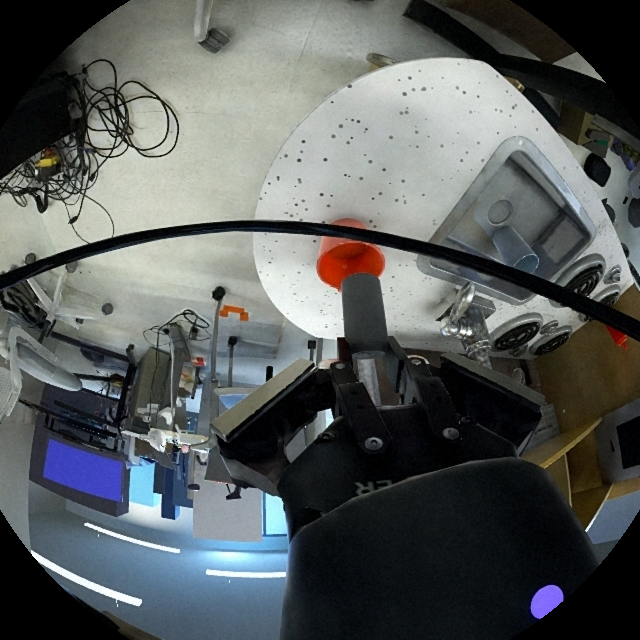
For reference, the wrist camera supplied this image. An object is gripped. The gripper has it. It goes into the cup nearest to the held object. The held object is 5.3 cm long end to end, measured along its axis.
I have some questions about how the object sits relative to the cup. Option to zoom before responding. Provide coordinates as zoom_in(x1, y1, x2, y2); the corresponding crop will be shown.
zoom_in(260, 160, 520, 420)
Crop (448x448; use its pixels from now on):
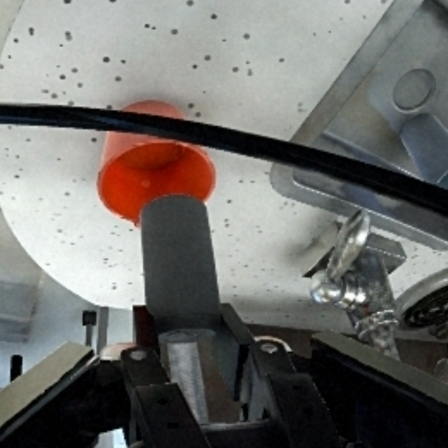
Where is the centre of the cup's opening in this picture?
(157, 186)
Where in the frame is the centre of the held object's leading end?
(172, 209)
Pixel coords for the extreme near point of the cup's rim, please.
(149, 144)
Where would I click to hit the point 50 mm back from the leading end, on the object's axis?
(184, 328)
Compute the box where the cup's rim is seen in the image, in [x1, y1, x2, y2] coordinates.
[101, 143, 212, 222]
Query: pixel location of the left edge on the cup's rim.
(102, 195)
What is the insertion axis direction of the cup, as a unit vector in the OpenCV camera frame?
[-0.03, -0.84, 0.55]
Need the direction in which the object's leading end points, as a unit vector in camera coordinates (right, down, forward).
[-0.03, -0.92, 0.38]
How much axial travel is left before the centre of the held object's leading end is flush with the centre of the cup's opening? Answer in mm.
28.9 mm
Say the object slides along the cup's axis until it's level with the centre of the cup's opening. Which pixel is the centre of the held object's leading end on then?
(164, 162)
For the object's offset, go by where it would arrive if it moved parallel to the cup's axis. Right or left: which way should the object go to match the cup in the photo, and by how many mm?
Left, 5.0 mm
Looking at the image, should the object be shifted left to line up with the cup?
Yes
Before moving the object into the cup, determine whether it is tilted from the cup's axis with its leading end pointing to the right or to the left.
right
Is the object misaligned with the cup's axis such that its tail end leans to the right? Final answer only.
no
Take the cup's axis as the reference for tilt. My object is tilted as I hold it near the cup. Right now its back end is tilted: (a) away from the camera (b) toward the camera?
a
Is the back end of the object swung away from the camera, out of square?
Yes
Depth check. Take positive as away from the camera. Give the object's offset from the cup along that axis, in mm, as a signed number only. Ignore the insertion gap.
-14.6
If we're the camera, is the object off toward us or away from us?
toward us
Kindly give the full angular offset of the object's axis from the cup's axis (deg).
10.7 degrees
